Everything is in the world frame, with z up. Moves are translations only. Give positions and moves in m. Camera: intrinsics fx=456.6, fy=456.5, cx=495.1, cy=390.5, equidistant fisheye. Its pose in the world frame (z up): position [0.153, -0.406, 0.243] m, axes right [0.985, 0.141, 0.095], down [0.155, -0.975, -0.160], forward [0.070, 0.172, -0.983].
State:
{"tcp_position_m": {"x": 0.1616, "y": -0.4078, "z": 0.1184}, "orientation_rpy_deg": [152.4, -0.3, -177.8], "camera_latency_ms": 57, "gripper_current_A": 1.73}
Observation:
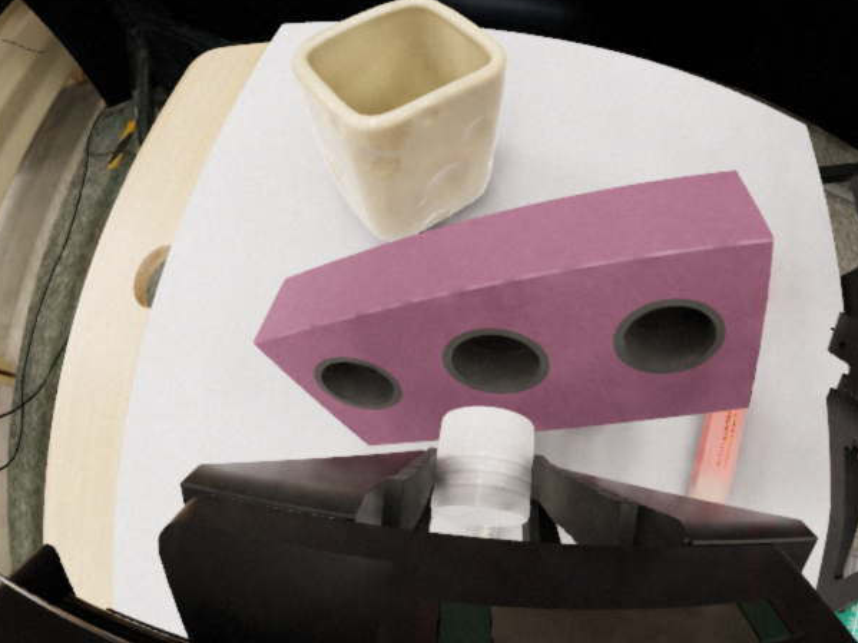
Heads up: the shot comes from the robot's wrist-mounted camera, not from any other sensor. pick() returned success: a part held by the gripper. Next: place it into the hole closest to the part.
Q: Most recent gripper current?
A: 1.73 A
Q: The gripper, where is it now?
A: {"x": 0.1616, "y": -0.4078, "z": 0.1184}
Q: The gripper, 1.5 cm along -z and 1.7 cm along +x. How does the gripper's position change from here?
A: {"x": 0.0170, "y": 0.0000, "z": -0.0150}
